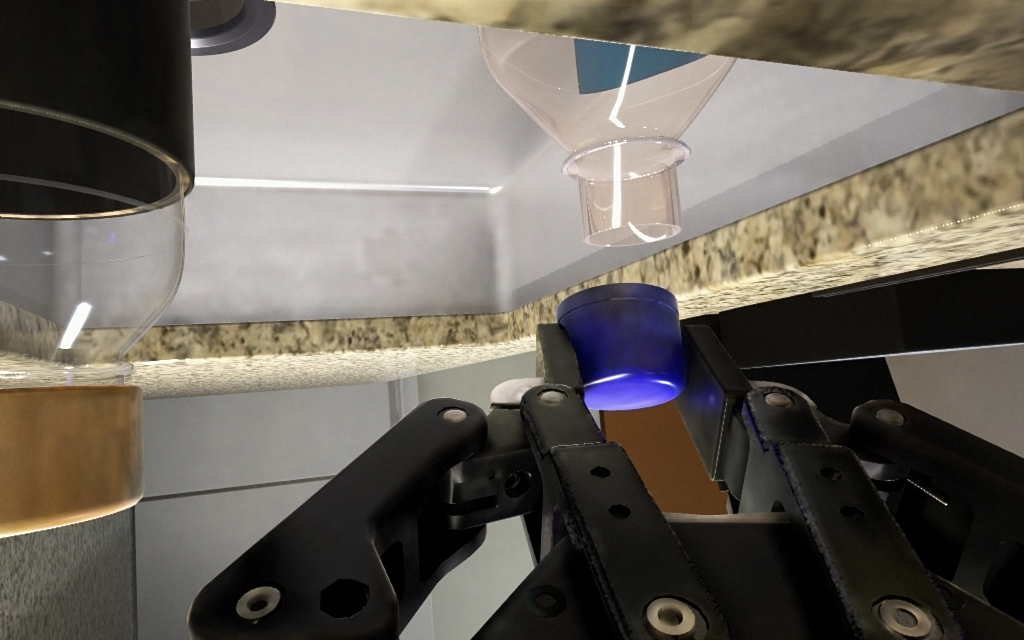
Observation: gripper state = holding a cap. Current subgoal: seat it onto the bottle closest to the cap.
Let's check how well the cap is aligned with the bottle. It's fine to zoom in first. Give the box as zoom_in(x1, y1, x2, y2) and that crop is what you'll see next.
zoom_in(400, 140, 690, 430)
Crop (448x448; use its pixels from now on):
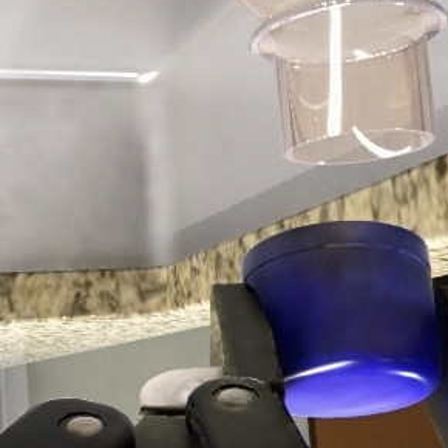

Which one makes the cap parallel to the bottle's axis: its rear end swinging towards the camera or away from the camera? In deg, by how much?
17° away

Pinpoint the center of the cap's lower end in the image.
(333, 260)

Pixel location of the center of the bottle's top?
(359, 147)

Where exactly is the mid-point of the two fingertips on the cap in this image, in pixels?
(335, 337)

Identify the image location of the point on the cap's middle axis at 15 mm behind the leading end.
(341, 346)

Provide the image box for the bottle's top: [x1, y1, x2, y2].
[283, 128, 435, 164]

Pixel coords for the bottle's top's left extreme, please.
(282, 156)

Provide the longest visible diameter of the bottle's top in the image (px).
154

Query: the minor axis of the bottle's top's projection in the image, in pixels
32

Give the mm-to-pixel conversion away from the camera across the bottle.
1.3

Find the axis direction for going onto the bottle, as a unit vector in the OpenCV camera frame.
[-0.08, -0.99, 0.10]

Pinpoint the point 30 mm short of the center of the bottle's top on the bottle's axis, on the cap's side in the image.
(377, 328)

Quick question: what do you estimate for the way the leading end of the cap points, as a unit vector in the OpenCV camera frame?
[-0.02, -0.92, 0.39]

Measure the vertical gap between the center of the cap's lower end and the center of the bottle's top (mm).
18.1

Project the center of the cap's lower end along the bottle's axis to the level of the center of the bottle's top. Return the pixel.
(323, 152)

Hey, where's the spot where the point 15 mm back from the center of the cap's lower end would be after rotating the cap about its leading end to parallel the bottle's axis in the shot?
(342, 350)

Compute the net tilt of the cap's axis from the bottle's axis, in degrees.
17
